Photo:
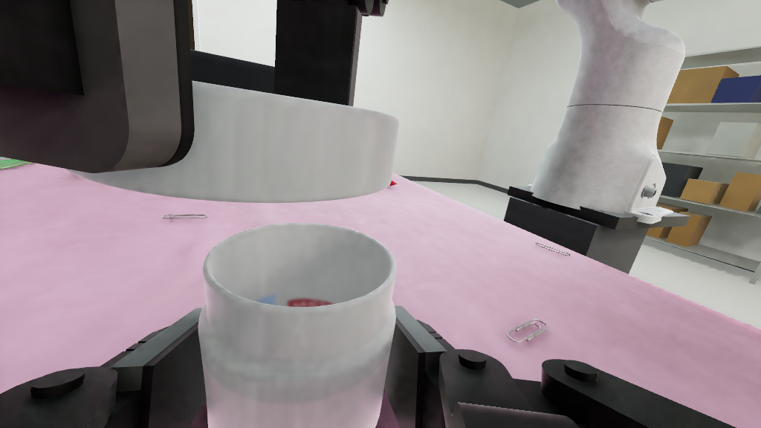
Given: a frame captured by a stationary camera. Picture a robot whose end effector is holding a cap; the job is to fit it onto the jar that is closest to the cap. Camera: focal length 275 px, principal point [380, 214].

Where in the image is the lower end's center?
[260, 167]
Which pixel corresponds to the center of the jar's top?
[307, 253]
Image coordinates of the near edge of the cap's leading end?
[238, 204]
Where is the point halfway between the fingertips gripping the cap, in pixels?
[252, 131]
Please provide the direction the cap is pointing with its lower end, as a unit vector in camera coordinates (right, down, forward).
[-0.14, 0.95, 0.28]
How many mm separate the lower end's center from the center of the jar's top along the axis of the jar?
21.5 mm
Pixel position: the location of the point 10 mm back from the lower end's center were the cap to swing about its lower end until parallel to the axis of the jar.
[260, 116]
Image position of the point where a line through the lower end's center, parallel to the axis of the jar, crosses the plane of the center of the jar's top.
[260, 260]
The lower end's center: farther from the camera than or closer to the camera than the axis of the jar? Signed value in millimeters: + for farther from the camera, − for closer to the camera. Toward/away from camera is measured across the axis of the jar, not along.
-3.4
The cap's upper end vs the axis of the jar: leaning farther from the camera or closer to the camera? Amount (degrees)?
0°
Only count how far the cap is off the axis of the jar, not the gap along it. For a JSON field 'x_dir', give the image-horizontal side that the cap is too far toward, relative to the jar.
left
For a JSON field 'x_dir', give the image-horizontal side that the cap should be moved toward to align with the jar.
right
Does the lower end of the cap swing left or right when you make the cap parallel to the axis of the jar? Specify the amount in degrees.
right, 1°
